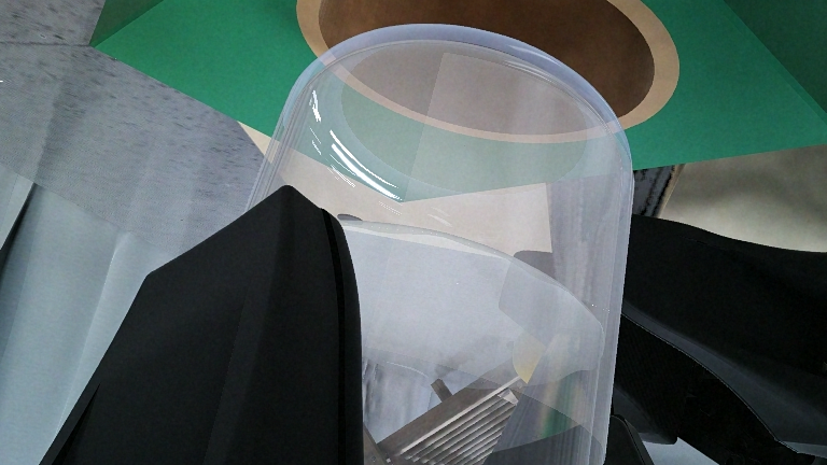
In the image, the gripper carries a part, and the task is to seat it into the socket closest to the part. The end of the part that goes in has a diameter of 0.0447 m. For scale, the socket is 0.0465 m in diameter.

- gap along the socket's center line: 1.21 cm
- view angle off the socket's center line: 61°
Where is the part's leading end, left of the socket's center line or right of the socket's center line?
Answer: left
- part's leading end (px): (461, 126)
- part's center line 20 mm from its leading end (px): (428, 261)
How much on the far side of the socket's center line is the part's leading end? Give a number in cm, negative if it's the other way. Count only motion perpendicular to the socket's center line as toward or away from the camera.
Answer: -0.36
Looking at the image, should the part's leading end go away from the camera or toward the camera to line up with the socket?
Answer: away
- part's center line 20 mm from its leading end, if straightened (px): (427, 272)
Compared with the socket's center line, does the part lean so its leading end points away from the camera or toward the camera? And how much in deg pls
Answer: 11° away
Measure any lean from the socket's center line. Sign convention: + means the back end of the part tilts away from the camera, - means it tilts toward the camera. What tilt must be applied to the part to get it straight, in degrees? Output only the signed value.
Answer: +11
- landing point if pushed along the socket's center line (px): (479, 45)
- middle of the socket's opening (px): (481, 60)
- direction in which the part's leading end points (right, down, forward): [0.22, -0.86, 0.46]
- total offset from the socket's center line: 0.37 cm
